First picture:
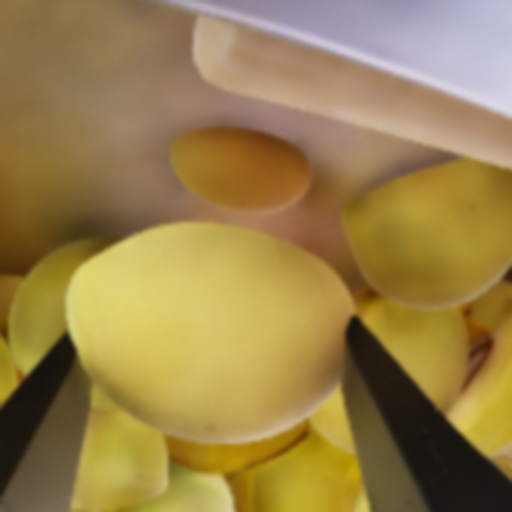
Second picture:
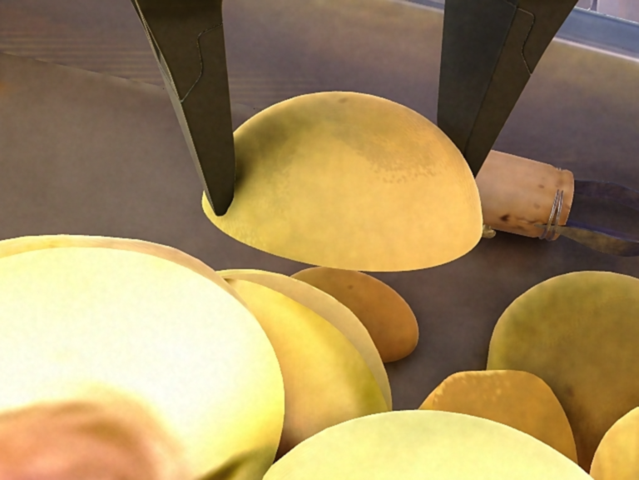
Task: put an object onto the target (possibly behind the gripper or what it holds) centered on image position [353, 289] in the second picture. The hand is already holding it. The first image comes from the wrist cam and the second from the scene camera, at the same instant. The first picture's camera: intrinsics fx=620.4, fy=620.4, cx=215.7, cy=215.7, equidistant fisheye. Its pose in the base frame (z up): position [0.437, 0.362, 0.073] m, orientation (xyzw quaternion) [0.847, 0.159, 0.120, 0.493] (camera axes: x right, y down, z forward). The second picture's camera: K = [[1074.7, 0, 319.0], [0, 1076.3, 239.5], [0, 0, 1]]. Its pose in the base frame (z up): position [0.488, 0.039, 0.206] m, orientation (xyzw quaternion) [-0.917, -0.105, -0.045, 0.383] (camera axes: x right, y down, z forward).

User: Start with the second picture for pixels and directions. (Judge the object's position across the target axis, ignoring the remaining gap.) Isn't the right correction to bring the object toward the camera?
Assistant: No
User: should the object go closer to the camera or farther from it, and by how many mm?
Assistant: farther from the camera, 4.5 mm
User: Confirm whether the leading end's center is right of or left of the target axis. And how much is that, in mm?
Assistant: 8.2 mm left
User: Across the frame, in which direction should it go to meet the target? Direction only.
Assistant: right
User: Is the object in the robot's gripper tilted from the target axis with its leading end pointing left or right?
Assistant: right
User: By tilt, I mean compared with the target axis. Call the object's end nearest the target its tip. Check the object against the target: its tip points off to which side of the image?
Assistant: Right
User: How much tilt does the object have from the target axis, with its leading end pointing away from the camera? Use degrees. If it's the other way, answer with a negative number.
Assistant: -16
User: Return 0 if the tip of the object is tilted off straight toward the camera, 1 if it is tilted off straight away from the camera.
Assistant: 0
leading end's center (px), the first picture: (214, 319)
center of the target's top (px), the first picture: (245, 204)
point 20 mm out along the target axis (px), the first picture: (250, 275)
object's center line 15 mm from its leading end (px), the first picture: (216, 373)
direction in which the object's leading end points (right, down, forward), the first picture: [-0.03, -0.69, 0.73]
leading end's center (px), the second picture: (341, 212)
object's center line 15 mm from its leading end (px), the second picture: (346, 157)
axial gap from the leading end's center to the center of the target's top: 30.6 mm
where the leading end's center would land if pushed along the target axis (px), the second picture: (321, 293)
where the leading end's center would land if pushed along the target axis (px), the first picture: (208, 207)
